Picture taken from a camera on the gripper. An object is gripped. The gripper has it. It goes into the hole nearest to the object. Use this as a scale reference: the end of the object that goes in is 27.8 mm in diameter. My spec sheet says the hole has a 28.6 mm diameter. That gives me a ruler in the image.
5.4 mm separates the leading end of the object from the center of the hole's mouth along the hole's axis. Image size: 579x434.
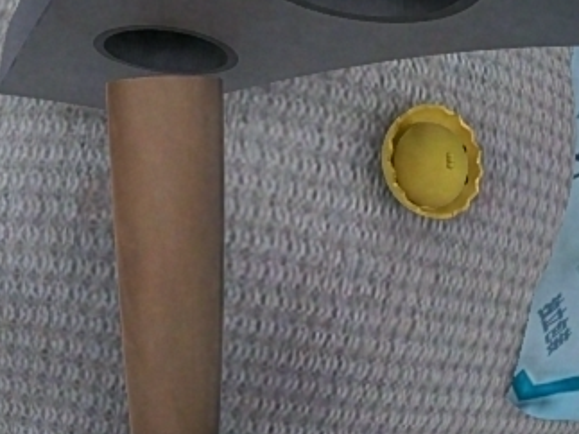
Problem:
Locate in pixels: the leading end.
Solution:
(164, 80)
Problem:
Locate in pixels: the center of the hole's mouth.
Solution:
(165, 52)
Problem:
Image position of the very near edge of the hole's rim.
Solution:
(168, 30)
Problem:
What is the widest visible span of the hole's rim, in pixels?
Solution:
126 px
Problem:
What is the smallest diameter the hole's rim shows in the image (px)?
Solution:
40 px
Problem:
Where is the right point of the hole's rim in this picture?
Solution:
(227, 62)
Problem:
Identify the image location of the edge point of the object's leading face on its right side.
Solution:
(222, 79)
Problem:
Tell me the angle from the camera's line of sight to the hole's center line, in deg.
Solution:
71°
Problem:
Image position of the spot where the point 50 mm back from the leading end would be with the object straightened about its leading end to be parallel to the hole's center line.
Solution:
(138, 286)
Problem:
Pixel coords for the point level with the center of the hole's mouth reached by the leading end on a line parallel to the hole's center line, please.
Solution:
(167, 59)
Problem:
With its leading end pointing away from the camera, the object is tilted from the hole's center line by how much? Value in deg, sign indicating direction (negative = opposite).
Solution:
-12
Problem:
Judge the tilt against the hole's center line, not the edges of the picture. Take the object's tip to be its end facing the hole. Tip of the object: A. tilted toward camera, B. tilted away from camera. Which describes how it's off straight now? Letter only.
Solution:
A
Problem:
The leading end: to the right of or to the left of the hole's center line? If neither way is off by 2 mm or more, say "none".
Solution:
none
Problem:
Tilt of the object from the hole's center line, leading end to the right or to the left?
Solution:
Left
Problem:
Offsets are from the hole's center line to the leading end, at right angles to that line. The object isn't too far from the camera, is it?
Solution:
Yes, it is.
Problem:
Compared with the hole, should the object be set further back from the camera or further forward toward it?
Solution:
Further forward
